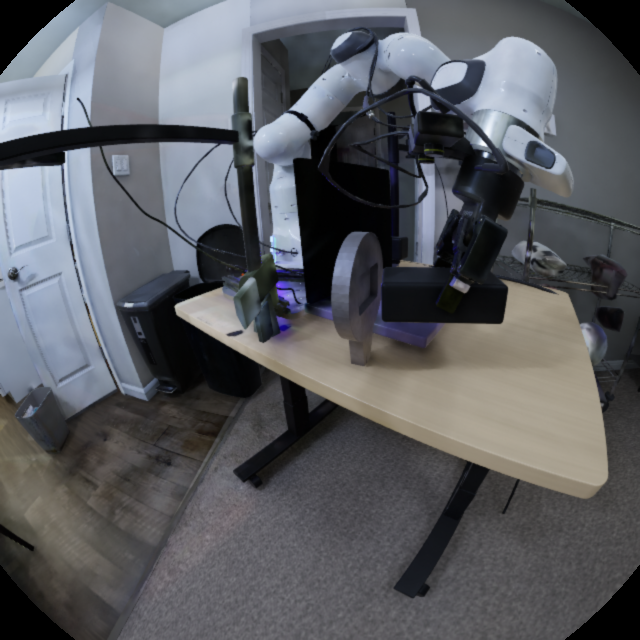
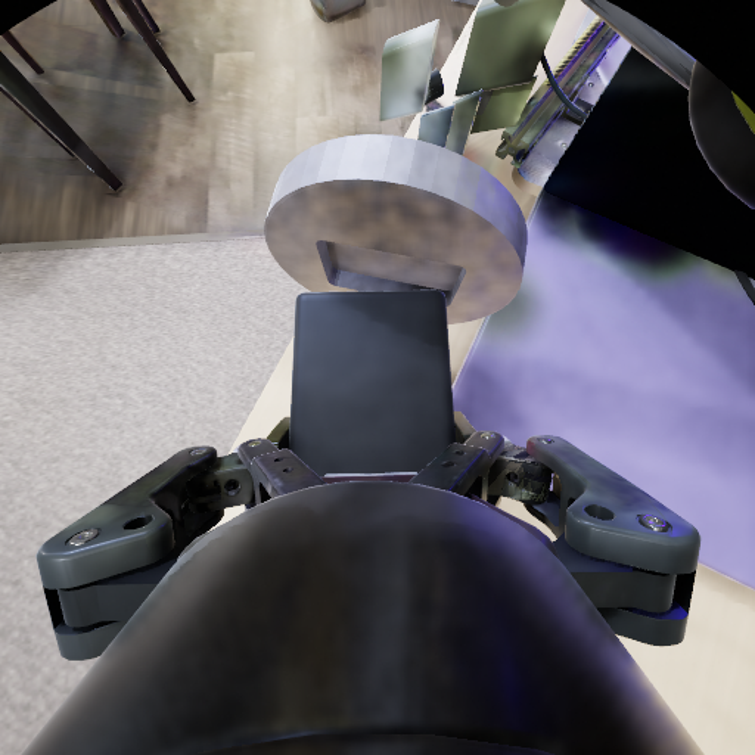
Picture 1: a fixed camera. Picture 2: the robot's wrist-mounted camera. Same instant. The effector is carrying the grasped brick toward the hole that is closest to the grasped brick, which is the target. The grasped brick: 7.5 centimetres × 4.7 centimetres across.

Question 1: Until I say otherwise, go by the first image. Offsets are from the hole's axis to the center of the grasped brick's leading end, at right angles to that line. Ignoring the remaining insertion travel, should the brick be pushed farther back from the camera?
Yes.
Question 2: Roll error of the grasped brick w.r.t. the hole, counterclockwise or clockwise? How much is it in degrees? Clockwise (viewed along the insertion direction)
0 degrees
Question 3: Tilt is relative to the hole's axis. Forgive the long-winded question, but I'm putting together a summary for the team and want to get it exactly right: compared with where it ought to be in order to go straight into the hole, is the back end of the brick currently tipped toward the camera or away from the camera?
Away
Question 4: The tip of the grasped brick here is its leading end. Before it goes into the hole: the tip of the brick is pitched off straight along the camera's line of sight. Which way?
Toward the lens
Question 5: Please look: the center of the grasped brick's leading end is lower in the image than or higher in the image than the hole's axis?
Lower
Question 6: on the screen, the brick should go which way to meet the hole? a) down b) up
b
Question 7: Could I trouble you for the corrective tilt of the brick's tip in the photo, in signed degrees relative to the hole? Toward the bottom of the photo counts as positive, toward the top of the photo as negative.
-6°
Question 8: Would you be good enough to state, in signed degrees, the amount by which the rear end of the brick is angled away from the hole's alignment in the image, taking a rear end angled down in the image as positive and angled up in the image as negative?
-6°
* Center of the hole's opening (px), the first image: (369,287)
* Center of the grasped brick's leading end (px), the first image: (382,292)
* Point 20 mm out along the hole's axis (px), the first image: (384,289)
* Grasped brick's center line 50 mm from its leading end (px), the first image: (423,292)
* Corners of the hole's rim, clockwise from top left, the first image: (358,276), (377,261), (377,295), (359,317)
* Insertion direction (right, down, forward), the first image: [-0.89, -0.15, 0.44]
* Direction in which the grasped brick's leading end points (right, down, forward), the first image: [-0.96, -0.02, 0.26]
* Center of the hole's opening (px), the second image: (389,277)
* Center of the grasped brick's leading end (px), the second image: (371,308)
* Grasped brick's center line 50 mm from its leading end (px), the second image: (372,396)
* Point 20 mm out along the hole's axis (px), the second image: (381,310)
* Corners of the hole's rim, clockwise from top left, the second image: (314,238), (468,267), (448,308), (329,284)
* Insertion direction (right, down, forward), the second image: [0.21, -0.96, 0.19]
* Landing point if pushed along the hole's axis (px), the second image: (378,277)
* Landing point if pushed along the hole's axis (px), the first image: (367,290)
